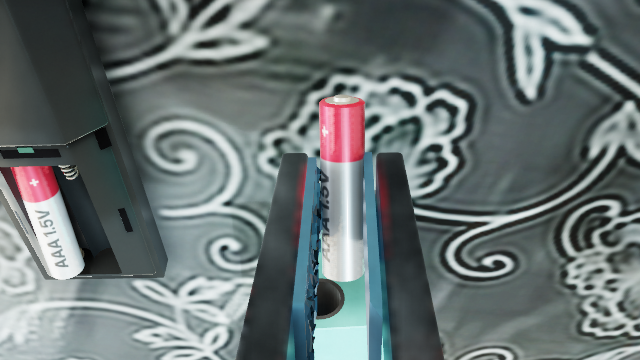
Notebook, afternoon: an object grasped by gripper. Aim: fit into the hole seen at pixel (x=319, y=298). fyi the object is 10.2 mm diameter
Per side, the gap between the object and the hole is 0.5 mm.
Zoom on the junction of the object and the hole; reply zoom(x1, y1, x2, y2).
zoom(190, 0, 550, 360)
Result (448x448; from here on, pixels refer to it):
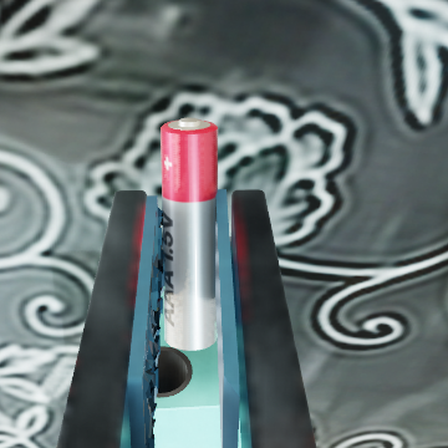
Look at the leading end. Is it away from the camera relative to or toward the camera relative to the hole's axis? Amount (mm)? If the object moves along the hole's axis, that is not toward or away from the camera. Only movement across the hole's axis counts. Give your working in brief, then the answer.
Leading end at [190, 340], hole at [161, 371]
Gap along the axis ≈ 20.1 mm
Pushed straight in, it lands at [191, 397]
Its miss has a component of 27.8 px toward the camera
Scale that way ≈ 3.89 px/mm
Offset = 27.8 / 3.89 = 7.1 mm
Final answer: toward, 7.1 mm
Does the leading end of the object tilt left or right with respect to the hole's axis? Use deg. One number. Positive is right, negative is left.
-1
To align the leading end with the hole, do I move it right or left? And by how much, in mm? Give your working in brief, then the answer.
Leading end at [190, 340], hole at [161, 371]
Gap along the axis ≈ 20.1 mm
Pushed straight in, it lands at [191, 397]
Its miss has a component of 29.0 px right
Scale that way ≈ 4.61 px/mm
Offset = 29.0 / 4.61 = 6.3 mm
Final answer: left, 6.3 mm
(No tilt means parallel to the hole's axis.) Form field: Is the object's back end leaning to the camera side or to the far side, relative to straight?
The back end leans 25° to the far side.
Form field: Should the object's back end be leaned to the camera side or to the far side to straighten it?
The back end should be leaned 25° to the camera side.
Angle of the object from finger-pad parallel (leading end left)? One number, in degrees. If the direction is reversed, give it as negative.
0
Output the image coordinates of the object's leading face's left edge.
[164, 341]
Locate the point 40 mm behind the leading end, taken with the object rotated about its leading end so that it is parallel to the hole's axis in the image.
[187, 191]
